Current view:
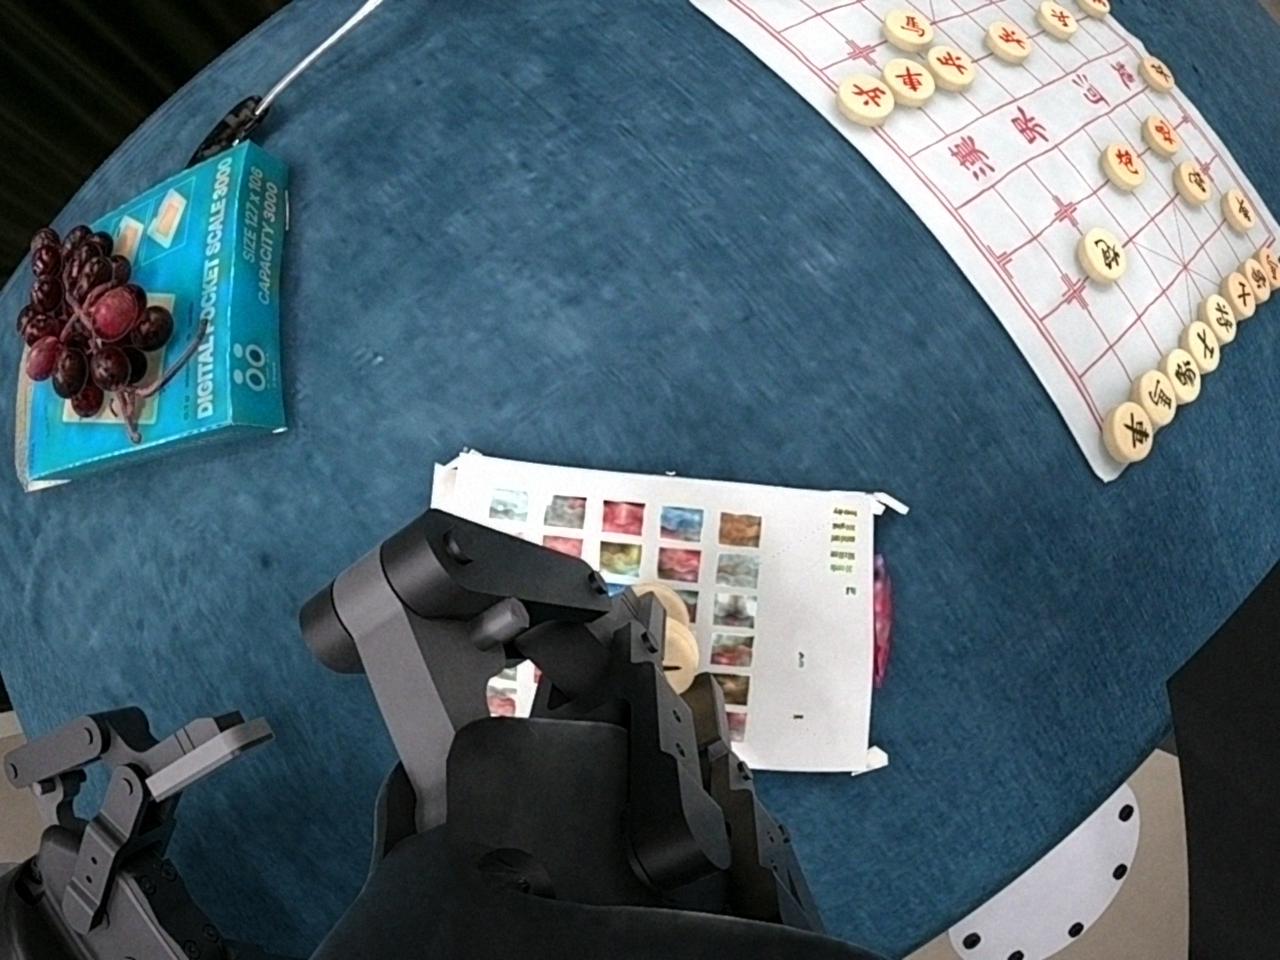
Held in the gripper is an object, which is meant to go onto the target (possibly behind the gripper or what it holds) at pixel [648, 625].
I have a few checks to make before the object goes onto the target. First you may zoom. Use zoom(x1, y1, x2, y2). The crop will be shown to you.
zoom(540, 550, 750, 760)
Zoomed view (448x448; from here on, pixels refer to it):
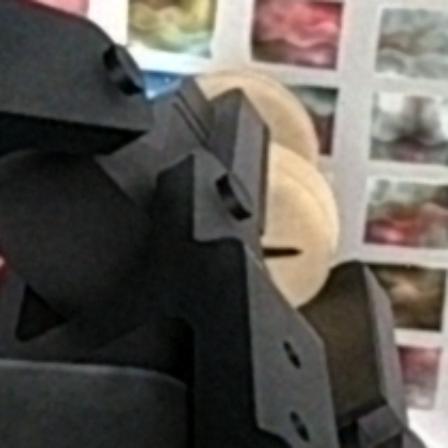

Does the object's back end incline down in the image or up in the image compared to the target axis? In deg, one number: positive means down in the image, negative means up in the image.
19

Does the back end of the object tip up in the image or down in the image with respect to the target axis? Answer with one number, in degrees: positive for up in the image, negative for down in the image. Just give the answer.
-19

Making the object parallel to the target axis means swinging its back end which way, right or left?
Right

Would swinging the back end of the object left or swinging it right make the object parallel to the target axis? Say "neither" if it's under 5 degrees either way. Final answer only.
Right

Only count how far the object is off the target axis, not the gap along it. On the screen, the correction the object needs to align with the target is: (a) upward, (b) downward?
(a) upward

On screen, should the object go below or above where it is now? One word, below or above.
above

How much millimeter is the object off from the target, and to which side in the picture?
2.8 mm to the right

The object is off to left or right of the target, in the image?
Right
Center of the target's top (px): [230, 161]
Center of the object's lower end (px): [248, 213]
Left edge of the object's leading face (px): [160, 205]
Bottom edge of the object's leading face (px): [253, 289]
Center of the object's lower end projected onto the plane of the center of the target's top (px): [249, 205]
